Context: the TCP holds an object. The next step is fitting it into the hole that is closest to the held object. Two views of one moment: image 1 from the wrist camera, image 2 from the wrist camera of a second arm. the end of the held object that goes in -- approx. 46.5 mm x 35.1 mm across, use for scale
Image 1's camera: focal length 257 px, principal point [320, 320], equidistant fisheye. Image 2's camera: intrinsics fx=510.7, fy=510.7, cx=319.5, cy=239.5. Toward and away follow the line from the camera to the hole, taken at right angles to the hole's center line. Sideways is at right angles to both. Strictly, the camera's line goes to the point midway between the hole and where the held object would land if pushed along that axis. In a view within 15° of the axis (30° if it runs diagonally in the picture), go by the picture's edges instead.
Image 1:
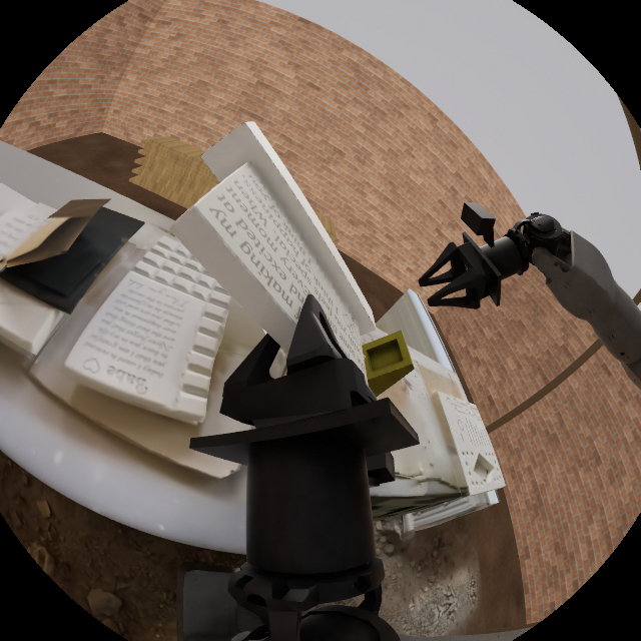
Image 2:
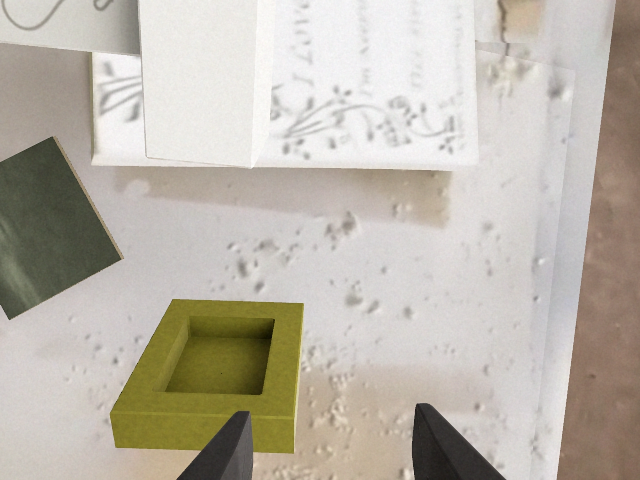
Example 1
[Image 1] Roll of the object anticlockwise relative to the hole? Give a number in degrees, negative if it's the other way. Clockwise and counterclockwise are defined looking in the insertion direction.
0
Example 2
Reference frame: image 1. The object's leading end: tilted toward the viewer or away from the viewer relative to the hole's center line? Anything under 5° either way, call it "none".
none
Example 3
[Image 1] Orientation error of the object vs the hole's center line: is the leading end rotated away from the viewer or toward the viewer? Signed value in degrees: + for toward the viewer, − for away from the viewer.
3
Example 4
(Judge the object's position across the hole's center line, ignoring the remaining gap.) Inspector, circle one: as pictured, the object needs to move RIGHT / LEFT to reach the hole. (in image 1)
Right
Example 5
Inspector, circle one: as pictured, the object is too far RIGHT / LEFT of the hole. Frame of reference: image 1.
Left
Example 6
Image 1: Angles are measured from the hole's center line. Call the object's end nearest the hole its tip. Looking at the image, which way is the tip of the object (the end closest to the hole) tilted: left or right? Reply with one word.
left
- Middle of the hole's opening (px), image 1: [383, 355]
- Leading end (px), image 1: [357, 326]
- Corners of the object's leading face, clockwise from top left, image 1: [340, 323], [372, 310], [376, 330], [342, 343]
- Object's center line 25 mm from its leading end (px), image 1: [349, 314]
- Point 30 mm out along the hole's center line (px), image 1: [377, 345]
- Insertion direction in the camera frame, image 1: [0.50, 0.56, 0.66]
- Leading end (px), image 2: [214, 146]
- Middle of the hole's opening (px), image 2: [220, 350]
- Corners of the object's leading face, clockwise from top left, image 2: [144, 159], [182, 127], [269, 136], [253, 169]
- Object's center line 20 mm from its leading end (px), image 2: [214, 89]
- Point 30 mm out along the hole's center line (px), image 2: [216, 287]
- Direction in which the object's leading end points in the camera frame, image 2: [-0.10, 0.90, 0.42]
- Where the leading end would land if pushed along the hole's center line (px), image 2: [224, 340]
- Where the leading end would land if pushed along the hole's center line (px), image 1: [379, 356]
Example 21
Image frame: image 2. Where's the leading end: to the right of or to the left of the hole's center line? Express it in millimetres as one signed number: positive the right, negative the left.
2.2
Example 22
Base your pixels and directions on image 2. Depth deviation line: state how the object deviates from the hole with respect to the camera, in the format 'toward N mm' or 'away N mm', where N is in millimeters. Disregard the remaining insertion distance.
away 7.5 mm
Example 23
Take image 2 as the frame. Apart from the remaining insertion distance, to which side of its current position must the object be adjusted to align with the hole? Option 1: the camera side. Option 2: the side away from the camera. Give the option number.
1
